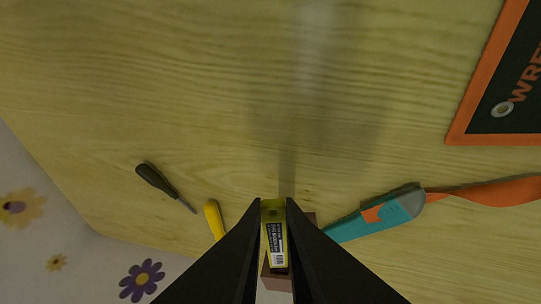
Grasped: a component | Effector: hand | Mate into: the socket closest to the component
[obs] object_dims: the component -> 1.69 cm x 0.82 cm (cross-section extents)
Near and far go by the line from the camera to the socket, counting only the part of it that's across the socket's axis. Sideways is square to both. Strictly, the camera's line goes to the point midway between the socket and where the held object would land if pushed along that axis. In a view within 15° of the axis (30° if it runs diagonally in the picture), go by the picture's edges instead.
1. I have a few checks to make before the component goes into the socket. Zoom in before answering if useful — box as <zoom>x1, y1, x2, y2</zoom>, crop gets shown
<zoom>230, 200, 330, 300</zoom>
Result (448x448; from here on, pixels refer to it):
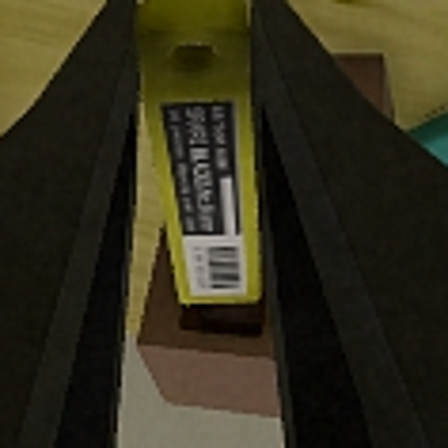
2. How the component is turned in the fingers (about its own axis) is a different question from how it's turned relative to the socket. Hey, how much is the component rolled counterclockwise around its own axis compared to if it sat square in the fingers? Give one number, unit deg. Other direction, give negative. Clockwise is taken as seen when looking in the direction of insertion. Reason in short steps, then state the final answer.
Across its leading end, its midline runs from (179, 284) to (259, 281)
Square in the fingers, that would run from (179, 284) to (259, 282)
So it's rolled about 1° counterclockwise
Final answer: 1
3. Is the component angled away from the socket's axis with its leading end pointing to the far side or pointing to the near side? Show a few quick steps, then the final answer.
If it were straight, the component would be seen about 30° from end-on
It's seen about 17° from end-on
Its rear end leans 30 - 17 = 13° to the near side, so its leading end points to the far side
Final answer: Far side
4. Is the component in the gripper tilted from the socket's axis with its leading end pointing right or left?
Left
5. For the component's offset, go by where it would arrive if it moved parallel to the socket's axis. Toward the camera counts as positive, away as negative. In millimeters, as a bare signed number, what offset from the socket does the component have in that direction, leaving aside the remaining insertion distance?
-3.8
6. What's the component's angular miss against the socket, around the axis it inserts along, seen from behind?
11 degrees counterclockwise
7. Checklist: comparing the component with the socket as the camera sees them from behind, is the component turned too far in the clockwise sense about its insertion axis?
No
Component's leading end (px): (219, 283)
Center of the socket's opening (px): (222, 310)
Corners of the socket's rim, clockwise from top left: (186, 284), (267, 291), (262, 338), (177, 330)
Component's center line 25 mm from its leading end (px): (214, 238)
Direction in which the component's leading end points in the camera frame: [0.07, 0.74, 0.67]
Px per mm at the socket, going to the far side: 4.9
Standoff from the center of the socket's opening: 2.7 mm
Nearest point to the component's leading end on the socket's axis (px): (220, 303)
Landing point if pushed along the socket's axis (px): (222, 290)
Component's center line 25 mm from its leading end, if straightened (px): (192, 215)
